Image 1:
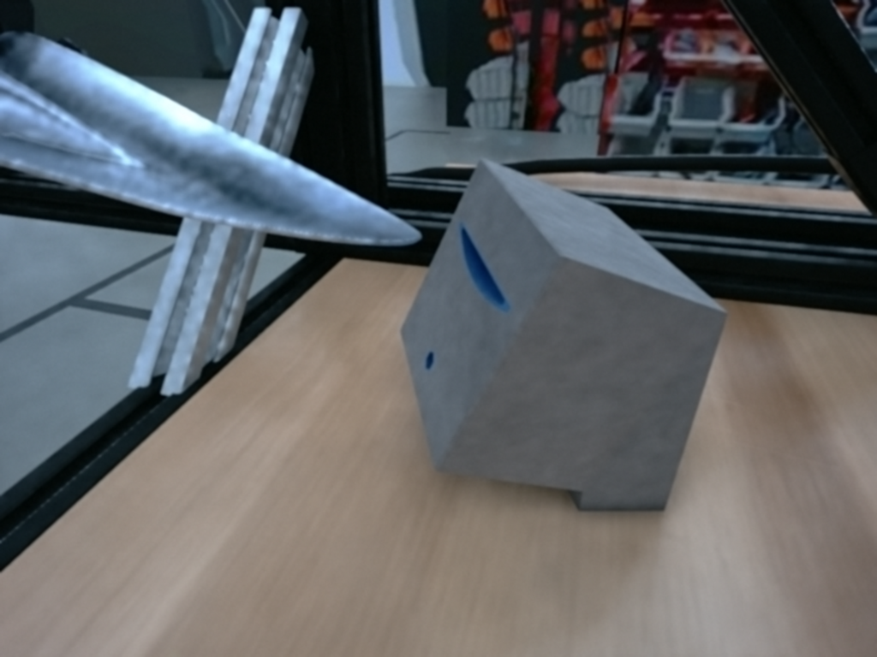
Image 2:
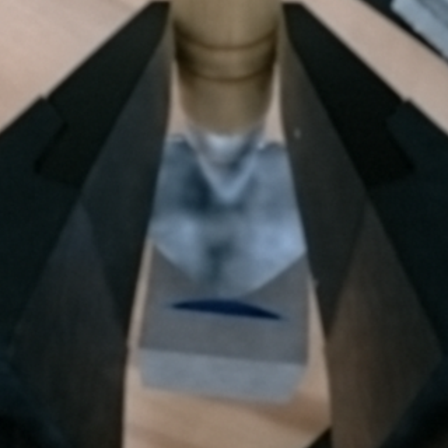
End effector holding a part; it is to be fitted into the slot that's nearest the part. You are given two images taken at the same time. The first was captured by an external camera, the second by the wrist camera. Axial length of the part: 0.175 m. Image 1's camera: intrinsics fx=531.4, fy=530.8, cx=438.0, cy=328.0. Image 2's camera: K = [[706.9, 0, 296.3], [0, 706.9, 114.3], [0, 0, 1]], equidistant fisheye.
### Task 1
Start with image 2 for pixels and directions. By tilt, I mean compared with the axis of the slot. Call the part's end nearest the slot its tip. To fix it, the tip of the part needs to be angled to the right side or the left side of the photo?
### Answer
It needs to be angled to the left side.

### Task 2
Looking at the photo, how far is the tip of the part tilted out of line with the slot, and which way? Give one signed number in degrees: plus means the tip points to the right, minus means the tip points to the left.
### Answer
5°

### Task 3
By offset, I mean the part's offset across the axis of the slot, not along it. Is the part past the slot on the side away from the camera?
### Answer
No
